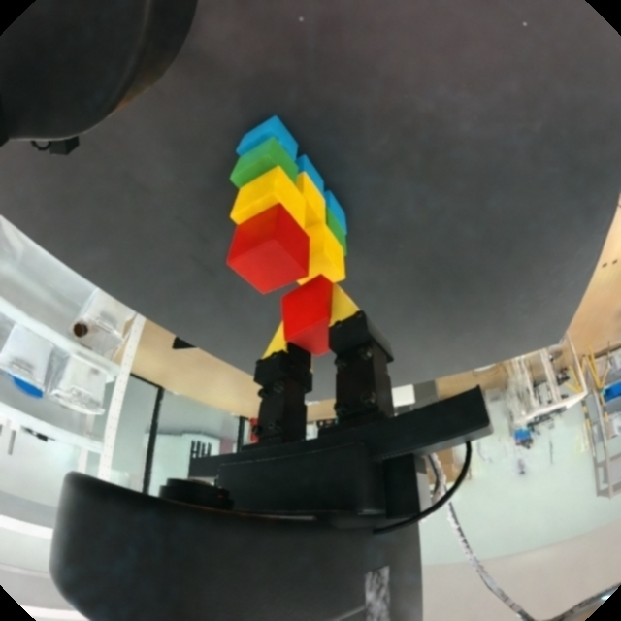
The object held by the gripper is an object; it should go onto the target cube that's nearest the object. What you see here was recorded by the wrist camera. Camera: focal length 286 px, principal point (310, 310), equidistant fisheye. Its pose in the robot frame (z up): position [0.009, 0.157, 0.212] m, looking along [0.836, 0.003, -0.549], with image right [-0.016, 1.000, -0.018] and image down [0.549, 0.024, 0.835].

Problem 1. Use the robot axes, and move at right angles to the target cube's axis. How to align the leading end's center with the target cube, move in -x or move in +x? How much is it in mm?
+x, 4 mm
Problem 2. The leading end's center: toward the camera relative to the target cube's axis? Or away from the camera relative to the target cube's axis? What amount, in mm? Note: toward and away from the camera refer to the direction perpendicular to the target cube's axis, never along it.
toward, 4 mm
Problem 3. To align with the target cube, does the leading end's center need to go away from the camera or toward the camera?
away
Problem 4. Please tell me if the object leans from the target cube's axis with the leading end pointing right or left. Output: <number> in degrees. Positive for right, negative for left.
-7.0
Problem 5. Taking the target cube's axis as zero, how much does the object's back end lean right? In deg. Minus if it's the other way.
7.0
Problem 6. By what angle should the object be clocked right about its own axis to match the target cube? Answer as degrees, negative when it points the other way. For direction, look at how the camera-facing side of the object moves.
8.0
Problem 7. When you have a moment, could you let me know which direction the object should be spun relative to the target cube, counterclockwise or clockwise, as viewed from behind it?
Clockwise
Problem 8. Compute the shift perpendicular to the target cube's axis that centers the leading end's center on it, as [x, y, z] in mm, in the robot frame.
[4.3, -0.7, 0.0]
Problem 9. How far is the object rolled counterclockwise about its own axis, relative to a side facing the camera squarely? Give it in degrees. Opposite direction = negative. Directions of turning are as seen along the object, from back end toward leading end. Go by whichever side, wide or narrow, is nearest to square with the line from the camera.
32.6
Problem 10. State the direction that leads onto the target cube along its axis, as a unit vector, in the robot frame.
[0.00, 0.00, -1.00]
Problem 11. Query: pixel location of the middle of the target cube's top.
(315, 273)
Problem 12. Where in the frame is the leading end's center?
(316, 296)
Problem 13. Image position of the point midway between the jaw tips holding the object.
(321, 306)
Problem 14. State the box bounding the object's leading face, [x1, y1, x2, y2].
[280, 271, 350, 316]
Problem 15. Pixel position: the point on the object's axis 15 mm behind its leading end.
(319, 317)
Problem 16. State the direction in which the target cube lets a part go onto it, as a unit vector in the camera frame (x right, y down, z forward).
[0.02, -0.84, 0.55]
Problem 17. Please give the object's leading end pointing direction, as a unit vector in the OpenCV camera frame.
[-0.10, -0.82, 0.57]
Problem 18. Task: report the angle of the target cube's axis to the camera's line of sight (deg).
49.3°
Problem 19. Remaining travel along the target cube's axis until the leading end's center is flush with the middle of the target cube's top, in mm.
21 mm
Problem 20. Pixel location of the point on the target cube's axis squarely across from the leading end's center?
(314, 300)
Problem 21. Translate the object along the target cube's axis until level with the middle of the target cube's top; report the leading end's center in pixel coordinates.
(316, 269)
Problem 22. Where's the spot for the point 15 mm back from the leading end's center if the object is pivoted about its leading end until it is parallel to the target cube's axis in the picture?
(315, 317)
